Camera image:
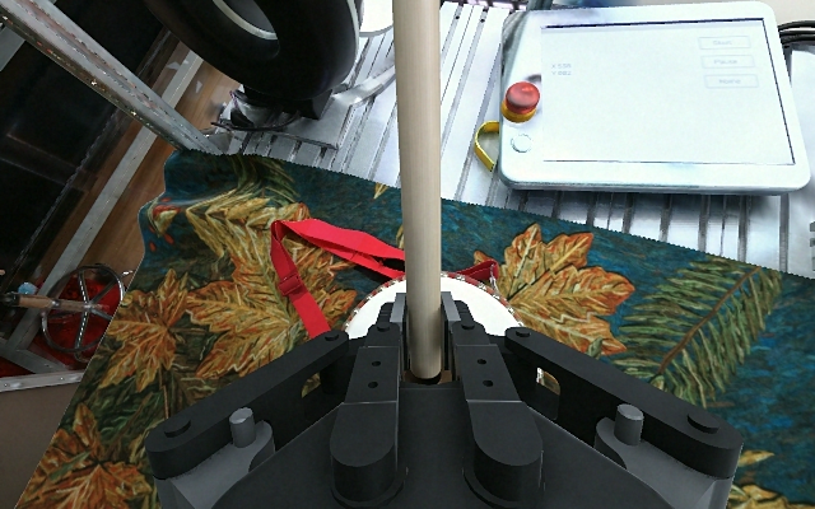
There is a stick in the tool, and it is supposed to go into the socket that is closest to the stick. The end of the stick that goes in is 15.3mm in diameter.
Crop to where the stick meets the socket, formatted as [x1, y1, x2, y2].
[360, 280, 490, 410]
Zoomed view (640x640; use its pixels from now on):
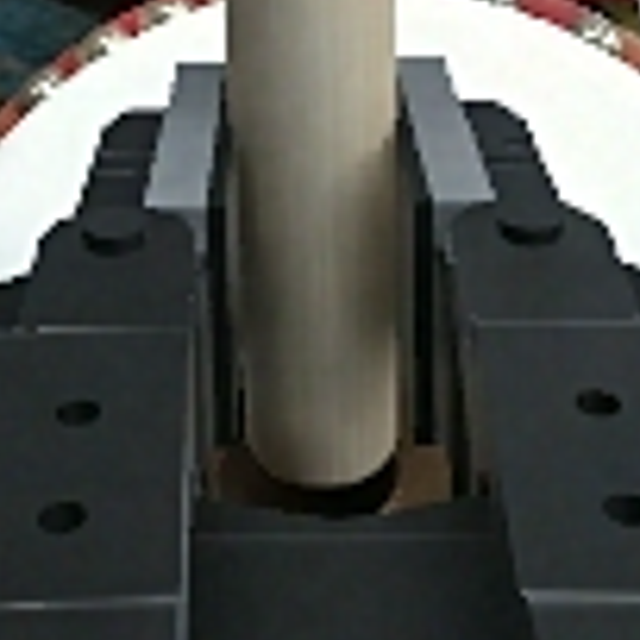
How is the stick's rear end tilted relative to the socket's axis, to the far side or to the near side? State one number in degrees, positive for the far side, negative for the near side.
-1
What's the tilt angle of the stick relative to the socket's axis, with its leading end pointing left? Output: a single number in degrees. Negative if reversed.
6
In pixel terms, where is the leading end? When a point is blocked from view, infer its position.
(321, 442)
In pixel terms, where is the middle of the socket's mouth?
(305, 475)
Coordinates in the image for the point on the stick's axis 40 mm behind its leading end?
(312, 82)
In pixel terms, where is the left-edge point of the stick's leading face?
(247, 447)
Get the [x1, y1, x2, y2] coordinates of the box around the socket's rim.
[213, 414, 398, 544]
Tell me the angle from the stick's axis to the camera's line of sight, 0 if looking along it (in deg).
51°
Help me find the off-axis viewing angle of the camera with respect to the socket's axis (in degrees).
50°
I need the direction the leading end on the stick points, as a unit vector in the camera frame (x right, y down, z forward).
[0.04, 0.95, 0.32]
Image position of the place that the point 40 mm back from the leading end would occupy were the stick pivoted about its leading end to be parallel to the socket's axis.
(270, 84)
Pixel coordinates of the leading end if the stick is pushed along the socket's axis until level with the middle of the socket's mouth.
(324, 458)
